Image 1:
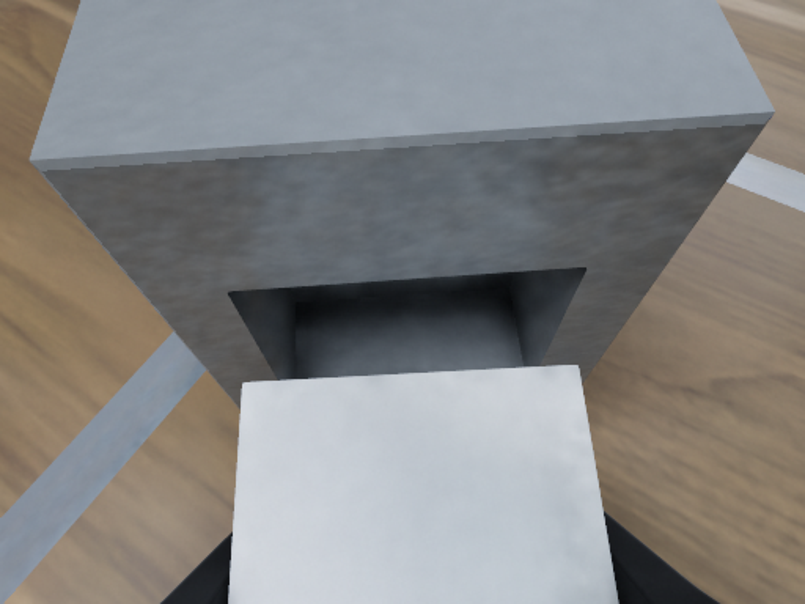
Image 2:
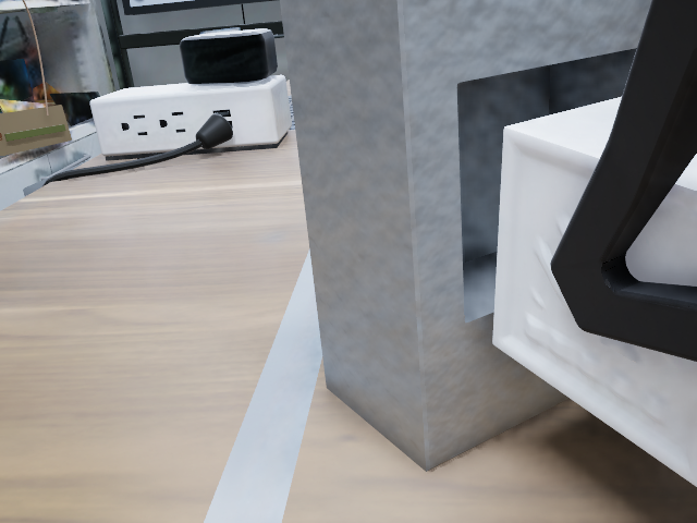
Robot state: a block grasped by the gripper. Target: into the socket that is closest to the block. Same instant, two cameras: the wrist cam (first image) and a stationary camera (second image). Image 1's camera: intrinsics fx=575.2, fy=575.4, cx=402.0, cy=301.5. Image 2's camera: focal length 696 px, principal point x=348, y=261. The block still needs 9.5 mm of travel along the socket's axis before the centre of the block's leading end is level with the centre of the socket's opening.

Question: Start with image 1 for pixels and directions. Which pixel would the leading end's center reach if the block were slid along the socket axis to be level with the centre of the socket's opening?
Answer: x=409, y=360
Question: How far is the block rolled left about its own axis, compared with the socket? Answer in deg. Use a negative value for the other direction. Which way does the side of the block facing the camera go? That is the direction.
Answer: 1.2
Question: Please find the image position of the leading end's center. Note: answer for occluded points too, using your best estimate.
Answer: x=412, y=405
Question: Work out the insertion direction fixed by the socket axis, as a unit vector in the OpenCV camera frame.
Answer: [-0.07, -0.87, 0.48]
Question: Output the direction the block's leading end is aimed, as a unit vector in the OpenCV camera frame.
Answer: [-0.05, -0.92, 0.38]
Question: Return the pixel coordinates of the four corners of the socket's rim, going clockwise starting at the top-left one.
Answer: x=226, y=291, x=588, y=266, x=528, y=389, x=292, y=405
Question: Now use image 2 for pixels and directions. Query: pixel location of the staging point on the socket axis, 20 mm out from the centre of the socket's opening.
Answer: x=624, y=200
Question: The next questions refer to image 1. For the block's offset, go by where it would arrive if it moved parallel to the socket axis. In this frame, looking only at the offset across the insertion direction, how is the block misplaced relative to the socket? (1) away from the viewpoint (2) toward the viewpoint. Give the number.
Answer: 1
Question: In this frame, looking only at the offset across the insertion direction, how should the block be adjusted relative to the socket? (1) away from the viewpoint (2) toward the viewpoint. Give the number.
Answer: 2
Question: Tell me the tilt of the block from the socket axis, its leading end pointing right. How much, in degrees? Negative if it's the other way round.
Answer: 1.5
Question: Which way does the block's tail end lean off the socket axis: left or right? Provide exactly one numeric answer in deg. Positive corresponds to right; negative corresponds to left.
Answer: -1.5
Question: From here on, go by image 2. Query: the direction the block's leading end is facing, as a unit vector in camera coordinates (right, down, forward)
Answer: [-0.51, -0.38, 0.77]
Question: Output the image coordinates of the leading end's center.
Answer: x=584, y=212
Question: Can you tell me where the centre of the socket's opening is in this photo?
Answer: x=553, y=183
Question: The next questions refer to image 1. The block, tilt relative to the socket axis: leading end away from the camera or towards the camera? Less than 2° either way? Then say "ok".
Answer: Towards
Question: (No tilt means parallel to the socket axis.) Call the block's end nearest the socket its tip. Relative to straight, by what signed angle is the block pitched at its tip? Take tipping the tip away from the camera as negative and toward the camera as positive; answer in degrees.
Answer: +6.2°
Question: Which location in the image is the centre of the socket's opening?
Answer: x=409, y=350
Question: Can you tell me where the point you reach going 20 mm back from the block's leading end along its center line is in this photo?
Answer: x=418, y=513
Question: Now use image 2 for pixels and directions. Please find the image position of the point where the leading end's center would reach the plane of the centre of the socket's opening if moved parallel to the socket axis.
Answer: x=552, y=203
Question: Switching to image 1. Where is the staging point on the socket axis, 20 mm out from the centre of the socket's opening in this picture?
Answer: x=417, y=451
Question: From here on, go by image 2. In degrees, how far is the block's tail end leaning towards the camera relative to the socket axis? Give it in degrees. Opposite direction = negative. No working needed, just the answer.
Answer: -1.1
